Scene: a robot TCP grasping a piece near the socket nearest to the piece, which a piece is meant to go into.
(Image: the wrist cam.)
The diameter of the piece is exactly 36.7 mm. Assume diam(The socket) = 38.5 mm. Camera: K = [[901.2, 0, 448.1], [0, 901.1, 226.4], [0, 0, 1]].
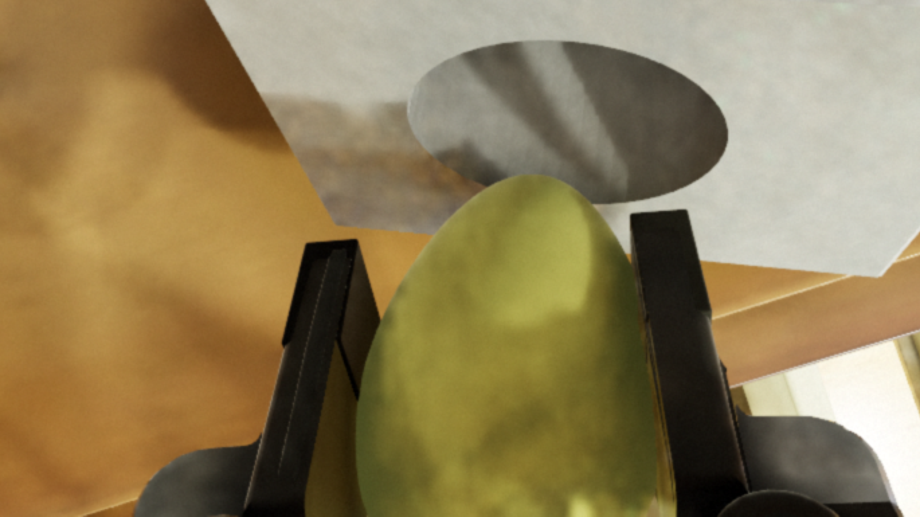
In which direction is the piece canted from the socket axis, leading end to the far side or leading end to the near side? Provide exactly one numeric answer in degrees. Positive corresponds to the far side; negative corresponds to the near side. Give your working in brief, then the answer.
If it were straight, the piece would be seen about 63° from end-on
It's seen about 63° from end-on
Its tail end leans 63 - 63 = 0°
=> 0

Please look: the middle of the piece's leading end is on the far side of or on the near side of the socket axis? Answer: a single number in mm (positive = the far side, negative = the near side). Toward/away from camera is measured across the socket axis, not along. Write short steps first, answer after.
Leading end at (538, 180), socket at (562, 135)
Gap along the axis ≈ 0.2 mm
Pushed straight in, it lands at (538, 179)
Its miss has a component of 46.6 px to the far side
Scale that way ≈ 3.7 px/mm
Offset = 46.6 / 3.7 = 12.6 mm
=> 12.6

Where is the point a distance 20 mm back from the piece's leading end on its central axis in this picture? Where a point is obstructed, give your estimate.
(521, 321)

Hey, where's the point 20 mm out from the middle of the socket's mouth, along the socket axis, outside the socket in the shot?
(544, 288)
